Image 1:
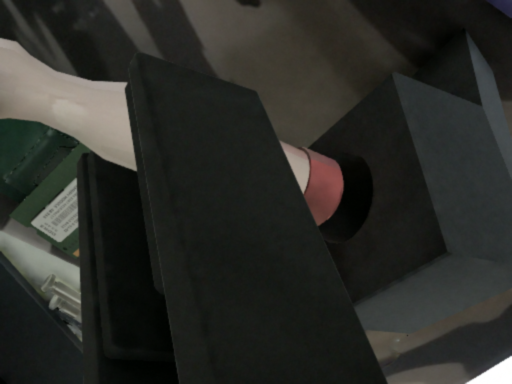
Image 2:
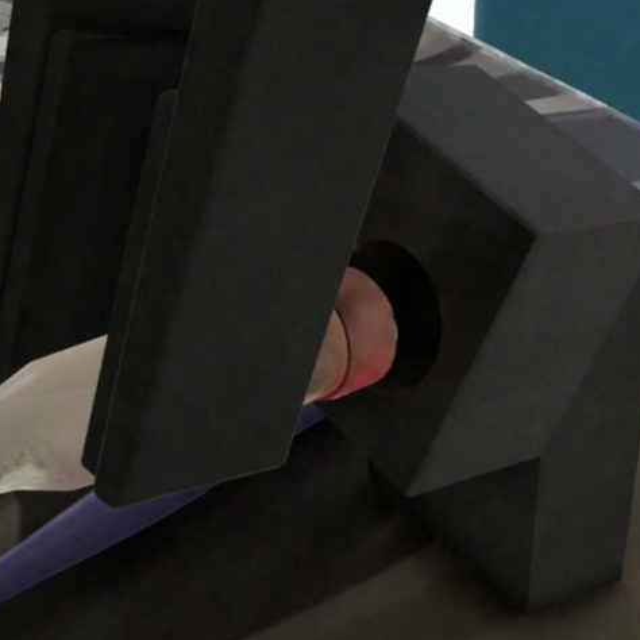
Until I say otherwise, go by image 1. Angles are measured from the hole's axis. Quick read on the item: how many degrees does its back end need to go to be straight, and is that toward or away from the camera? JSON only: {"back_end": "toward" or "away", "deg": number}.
{"back_end": "toward", "deg": 5.0}
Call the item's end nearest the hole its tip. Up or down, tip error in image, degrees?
Down 5.5°
